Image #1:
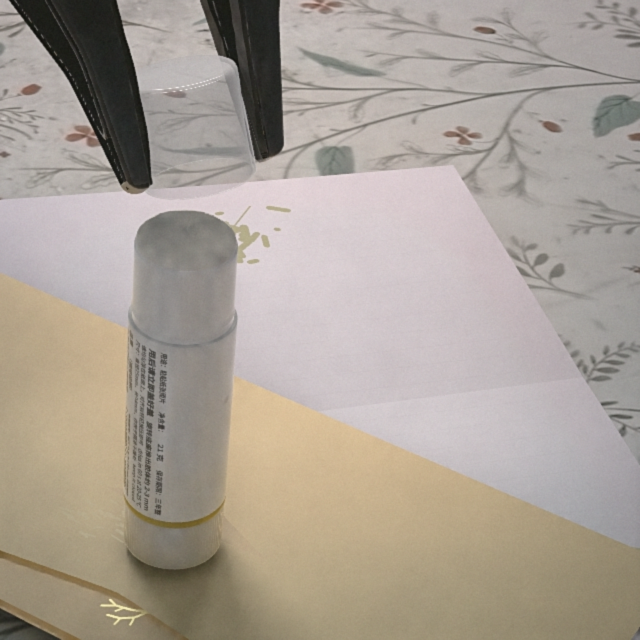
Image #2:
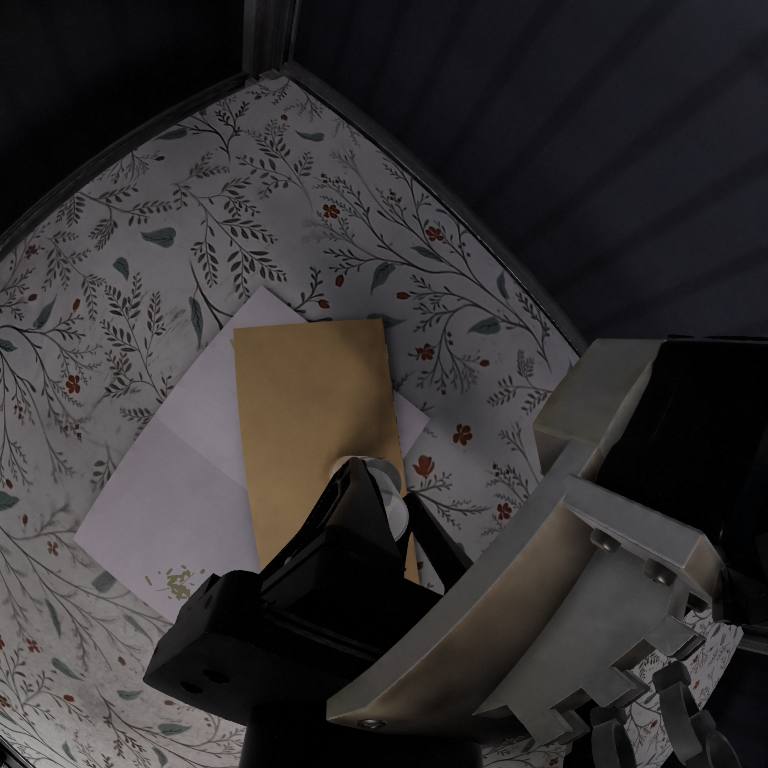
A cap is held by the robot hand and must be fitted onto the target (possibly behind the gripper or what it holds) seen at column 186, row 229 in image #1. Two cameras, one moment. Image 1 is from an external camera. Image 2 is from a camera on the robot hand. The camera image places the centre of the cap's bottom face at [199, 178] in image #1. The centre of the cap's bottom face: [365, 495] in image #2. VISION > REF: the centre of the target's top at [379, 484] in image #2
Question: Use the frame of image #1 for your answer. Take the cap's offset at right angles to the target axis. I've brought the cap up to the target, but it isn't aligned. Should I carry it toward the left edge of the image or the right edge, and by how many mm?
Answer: The left edge, 2.4 mm
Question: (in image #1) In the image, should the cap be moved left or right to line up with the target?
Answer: Left
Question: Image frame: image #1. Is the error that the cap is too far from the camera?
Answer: Yes
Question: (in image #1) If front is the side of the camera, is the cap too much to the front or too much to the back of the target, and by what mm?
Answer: Too much to the back, 9.1 mm.
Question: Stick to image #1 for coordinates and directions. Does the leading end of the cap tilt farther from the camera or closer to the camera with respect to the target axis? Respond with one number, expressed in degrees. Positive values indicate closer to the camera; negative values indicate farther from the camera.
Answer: 13
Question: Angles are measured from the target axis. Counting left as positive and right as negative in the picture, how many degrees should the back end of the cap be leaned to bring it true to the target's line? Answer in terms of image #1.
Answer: -13°
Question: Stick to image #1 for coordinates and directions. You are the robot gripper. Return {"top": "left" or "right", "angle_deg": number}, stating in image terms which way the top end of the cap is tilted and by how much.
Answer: {"top": "left", "angle_deg": 13}
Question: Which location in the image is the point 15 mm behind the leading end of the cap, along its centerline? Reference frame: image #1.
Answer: [188, 115]
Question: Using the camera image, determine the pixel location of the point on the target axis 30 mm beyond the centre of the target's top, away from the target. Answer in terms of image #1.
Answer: [192, 113]
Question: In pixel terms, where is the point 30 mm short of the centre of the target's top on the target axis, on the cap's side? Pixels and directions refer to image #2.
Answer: [398, 490]
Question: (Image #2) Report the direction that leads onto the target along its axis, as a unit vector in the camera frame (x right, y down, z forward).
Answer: [-0.26, 0.17, 0.95]
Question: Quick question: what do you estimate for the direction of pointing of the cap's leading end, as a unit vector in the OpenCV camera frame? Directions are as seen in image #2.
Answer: [-0.22, -0.14, 0.97]
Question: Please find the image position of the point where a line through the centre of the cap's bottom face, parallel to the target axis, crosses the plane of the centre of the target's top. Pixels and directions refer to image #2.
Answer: [361, 493]
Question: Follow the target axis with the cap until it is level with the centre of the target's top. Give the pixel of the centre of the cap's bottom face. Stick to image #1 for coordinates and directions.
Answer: [198, 207]
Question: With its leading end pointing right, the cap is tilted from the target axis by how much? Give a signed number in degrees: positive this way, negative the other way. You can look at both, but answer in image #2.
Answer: 1
